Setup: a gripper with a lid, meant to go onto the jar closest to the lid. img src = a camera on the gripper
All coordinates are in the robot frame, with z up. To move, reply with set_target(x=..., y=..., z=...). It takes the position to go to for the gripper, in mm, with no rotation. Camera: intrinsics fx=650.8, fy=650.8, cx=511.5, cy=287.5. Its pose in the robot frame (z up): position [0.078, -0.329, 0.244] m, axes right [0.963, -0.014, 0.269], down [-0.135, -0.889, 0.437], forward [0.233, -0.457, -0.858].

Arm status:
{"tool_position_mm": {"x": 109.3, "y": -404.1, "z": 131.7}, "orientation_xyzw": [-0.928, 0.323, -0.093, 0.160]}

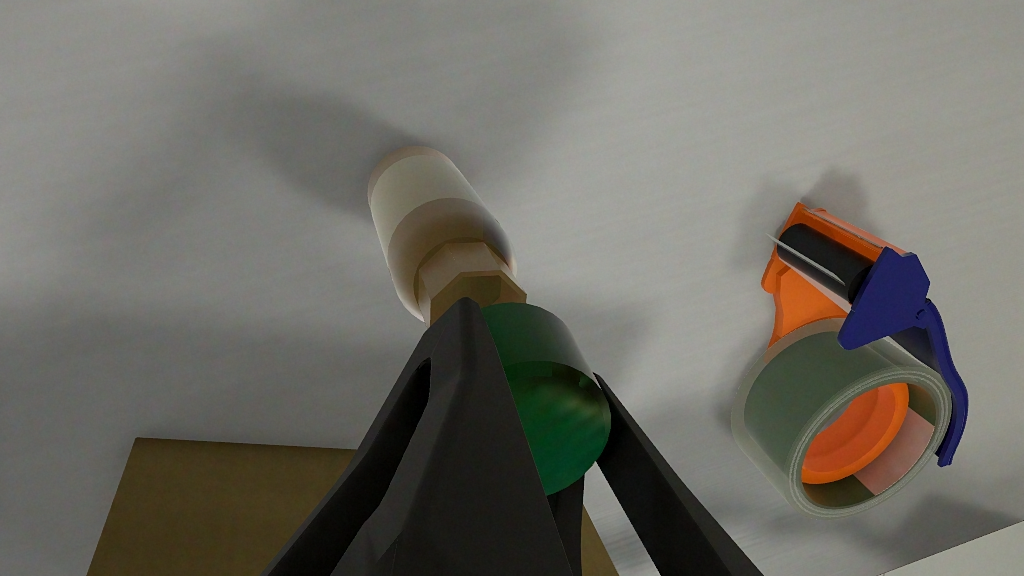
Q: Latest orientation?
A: [-0.928, 0.323, -0.093, 0.160]
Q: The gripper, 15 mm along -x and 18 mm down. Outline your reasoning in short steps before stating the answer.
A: Now at {"x": 109.3, "y": -404.1, "z": 131.7}
Move by {"x": -15.0, "y": 0.0, "z": -18.0}
x: 109.3 - 15.0 = 94.3
y: -404.1 + 0.0 = -404.1
z: 131.7 - 18.0 = 113.7
Answer: set_target(x=94.3, y=-404.1, z=113.7)
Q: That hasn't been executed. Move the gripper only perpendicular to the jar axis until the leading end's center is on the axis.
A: set_target(x=110.1, y=-408.5, z=131.7)
